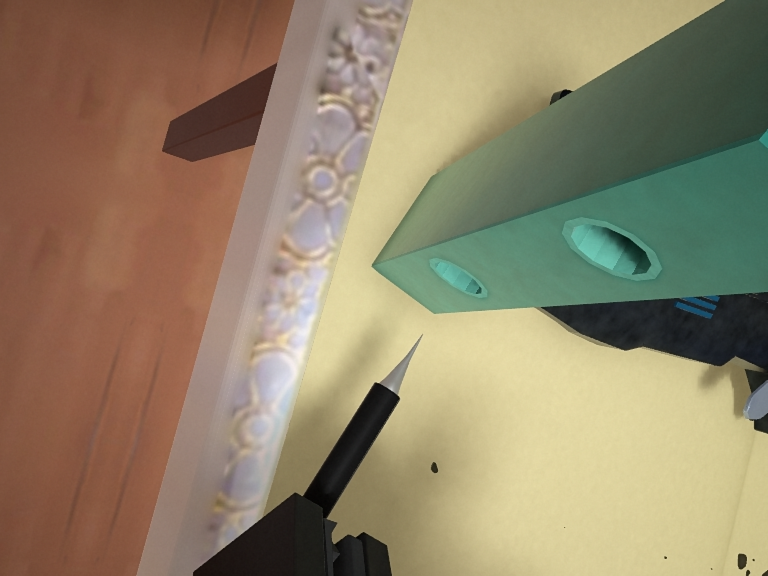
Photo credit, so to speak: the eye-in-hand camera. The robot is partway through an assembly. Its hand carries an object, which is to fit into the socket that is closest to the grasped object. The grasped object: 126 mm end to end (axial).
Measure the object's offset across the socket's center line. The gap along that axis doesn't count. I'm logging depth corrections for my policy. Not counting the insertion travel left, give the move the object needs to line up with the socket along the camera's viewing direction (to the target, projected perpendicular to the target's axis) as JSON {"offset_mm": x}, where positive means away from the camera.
{"offset_mm": 3.1}
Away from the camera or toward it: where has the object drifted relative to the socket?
Toward it
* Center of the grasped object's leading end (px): [423, 333]
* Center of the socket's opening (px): [458, 278]
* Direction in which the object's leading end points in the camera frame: [0.53, -0.81, 0.23]
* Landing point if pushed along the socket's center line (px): [460, 274]
